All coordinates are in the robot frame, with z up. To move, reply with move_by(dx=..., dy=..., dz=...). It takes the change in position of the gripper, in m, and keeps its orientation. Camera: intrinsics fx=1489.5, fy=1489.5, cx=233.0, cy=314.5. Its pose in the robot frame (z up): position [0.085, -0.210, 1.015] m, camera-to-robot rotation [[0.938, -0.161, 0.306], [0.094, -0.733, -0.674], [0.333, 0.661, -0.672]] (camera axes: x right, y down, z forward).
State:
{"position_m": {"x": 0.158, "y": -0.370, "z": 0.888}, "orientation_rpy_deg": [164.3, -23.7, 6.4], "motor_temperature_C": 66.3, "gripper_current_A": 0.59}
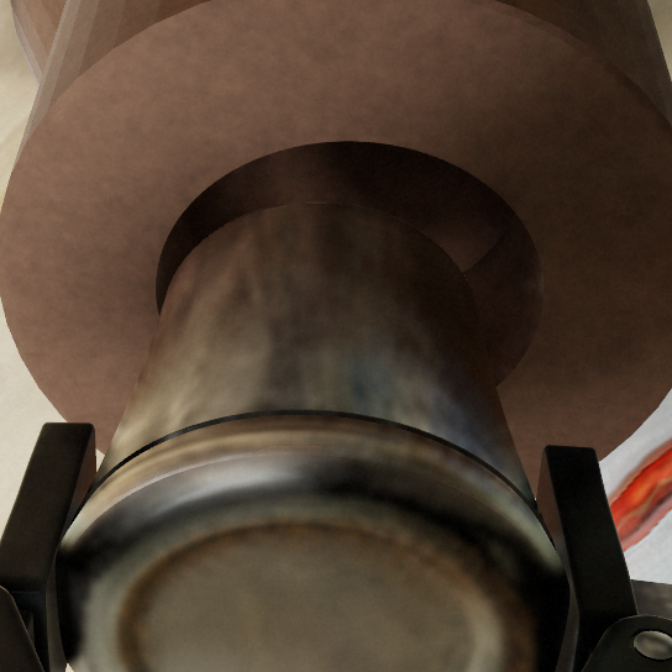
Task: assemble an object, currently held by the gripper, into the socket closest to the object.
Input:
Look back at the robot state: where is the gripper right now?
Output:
{"x": 0.158, "y": -0.370, "z": 0.888}

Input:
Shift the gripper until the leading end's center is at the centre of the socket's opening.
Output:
move_by(dx=0.009, dy=-0.003, dz=-0.008)
